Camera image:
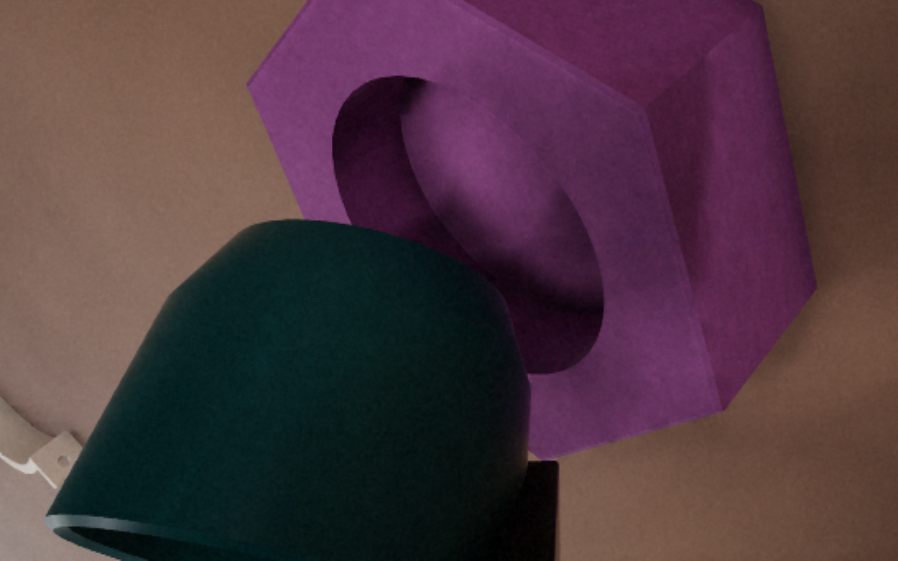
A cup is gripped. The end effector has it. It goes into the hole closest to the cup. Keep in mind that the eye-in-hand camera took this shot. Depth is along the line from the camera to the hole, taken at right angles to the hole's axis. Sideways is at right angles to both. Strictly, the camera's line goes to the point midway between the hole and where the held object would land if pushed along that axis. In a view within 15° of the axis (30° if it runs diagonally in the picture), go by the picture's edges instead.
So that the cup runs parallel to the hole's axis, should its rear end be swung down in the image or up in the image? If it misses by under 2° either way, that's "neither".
up
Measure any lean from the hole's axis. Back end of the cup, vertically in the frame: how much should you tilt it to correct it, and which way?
33°, up
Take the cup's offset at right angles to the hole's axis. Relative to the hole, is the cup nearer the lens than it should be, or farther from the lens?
Farther
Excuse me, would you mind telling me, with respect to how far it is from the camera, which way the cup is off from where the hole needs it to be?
Too far from the camera
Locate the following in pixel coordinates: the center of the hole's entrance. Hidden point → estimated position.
(458, 233)
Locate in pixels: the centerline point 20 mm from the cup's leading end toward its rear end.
(334, 408)
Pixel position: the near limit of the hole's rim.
(544, 163)
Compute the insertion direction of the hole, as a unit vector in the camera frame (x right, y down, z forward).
[0.60, -0.50, 0.63]
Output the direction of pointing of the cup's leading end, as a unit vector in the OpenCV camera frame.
[0.19, -0.86, 0.47]
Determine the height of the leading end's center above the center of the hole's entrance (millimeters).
18.2
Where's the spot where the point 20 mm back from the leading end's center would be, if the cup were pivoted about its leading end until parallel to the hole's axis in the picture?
(273, 363)
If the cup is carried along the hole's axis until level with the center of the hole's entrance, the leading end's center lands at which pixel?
(445, 222)
